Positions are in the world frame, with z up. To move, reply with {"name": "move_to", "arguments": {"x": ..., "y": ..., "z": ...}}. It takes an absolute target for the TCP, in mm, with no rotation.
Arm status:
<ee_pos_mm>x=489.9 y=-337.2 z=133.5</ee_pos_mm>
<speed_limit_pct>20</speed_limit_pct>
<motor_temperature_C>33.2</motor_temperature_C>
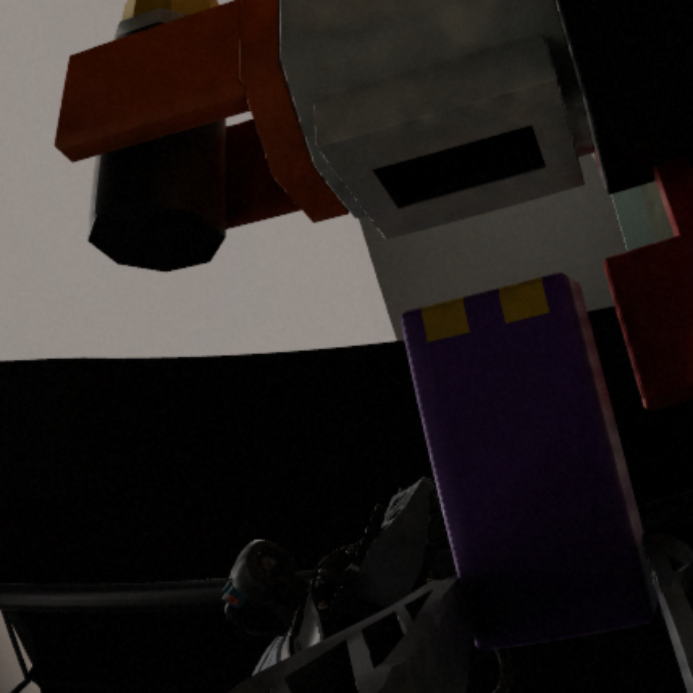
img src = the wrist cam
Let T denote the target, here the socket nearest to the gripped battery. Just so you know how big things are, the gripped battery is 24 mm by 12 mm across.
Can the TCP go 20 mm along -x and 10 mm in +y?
{"name": "move_to", "arguments": {"x": 469.9, "y": -327.2, "z": 133.5}}
